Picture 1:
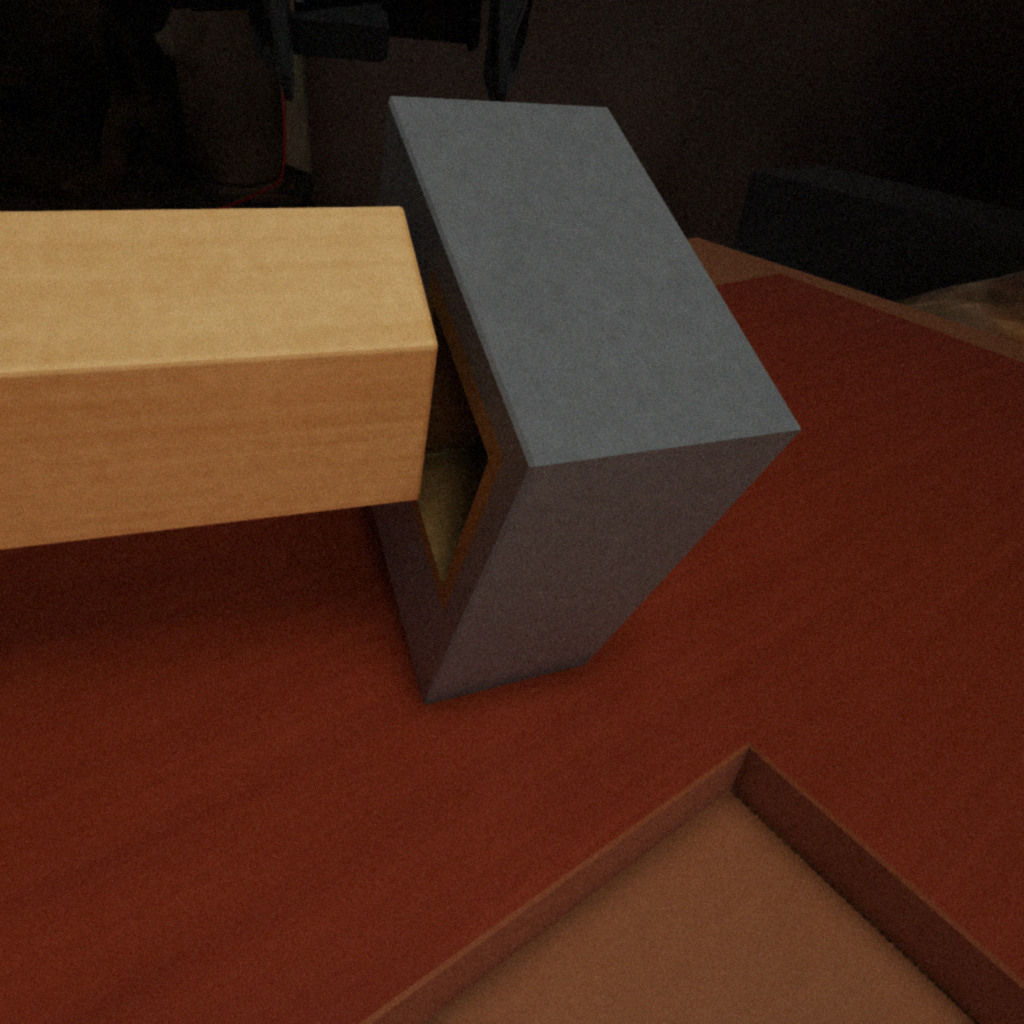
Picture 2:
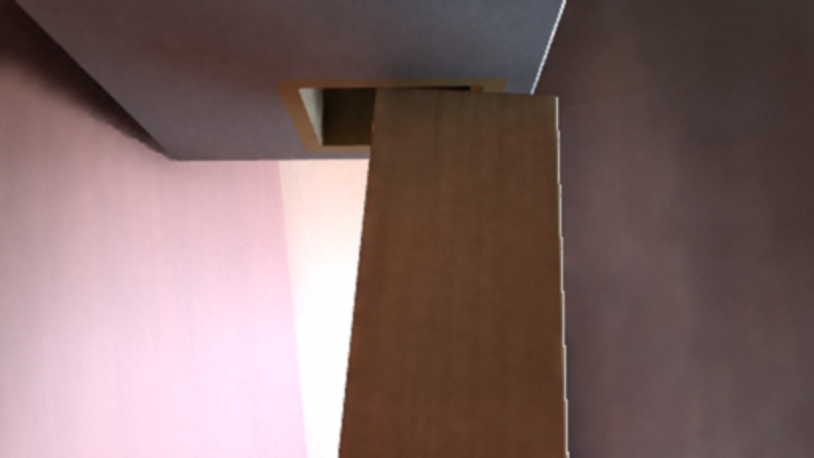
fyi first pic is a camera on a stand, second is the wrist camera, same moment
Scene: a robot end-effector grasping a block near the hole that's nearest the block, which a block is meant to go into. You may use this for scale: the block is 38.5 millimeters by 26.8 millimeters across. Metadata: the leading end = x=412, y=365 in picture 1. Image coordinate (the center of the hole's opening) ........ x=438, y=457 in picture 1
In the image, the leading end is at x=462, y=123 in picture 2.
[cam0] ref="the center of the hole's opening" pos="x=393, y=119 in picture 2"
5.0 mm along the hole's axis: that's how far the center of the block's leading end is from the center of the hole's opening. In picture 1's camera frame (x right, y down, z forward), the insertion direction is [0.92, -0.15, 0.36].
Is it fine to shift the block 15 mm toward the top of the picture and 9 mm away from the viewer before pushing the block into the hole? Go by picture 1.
No. That move goes the wrong way. Tilt the block's tail end 6° toward the viewer, pivoting on its leading end. Move the block 15 mm toward the bottom of the picture and 9 mm away from the viewer. Then push it straight in.
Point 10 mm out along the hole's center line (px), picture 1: x=381, y=464
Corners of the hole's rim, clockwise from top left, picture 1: x=433, y=305, x=488, y=458, x=442, y=586, x=404, y=456
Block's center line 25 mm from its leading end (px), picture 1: x=244, y=377
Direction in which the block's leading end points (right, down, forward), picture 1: [0.96, -0.12, 0.27]
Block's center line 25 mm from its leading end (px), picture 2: x=458, y=222
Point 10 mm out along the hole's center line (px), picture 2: x=393, y=155
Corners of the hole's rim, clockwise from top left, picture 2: x=298, y=88, x=484, y=85, x=472, y=144, x=320, y=146
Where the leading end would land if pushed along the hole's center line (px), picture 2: x=461, y=104
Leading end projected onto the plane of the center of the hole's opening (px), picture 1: x=442, y=363
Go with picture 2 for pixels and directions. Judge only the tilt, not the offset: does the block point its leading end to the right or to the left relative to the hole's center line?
Right
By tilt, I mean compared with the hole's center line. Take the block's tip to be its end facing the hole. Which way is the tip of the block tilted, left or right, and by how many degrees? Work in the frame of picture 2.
Right, 4 degrees
